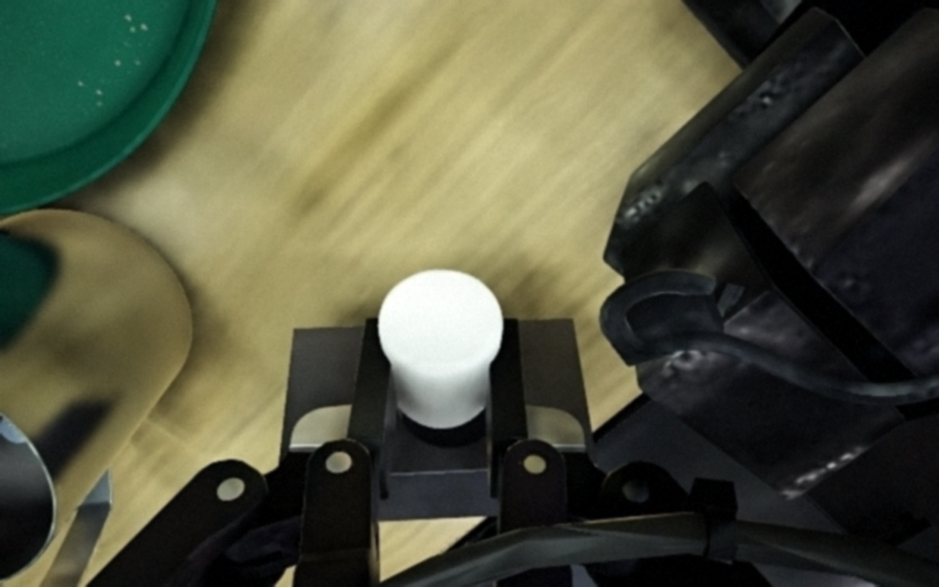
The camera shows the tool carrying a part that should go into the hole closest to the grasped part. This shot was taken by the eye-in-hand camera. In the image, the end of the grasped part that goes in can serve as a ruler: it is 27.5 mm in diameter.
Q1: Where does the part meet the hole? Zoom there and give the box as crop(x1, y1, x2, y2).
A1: crop(340, 280, 580, 520)
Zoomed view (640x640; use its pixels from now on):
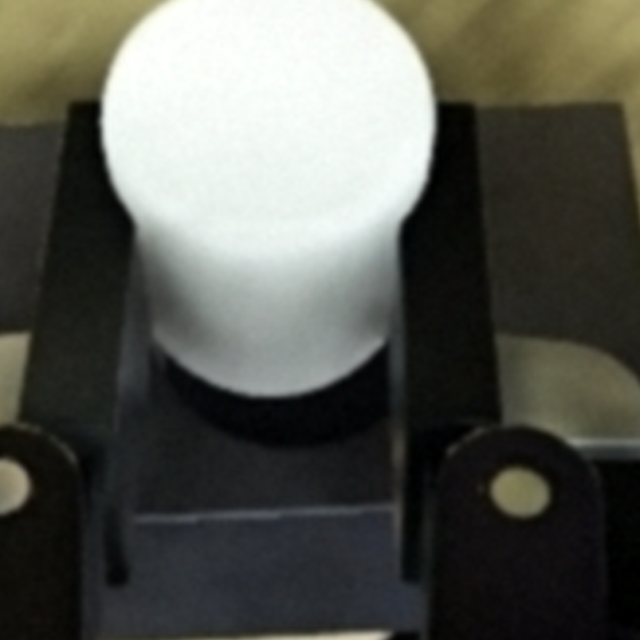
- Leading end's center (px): x=272, y=275
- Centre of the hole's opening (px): x=294, y=310
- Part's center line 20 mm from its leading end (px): x=269, y=171
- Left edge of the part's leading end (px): x=136, y=279
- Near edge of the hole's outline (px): x=298, y=449
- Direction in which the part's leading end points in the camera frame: [-0.02, 0.57, 0.82]
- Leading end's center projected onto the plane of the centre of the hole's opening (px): x=274, y=326
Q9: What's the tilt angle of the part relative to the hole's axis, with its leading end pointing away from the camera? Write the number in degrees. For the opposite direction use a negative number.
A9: 0
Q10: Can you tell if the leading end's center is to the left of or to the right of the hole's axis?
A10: Left
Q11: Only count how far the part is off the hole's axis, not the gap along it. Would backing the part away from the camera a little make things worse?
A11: No
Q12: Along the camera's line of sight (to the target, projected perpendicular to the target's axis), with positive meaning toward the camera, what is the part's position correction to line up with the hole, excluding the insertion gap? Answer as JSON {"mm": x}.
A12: {"mm": -1.7}
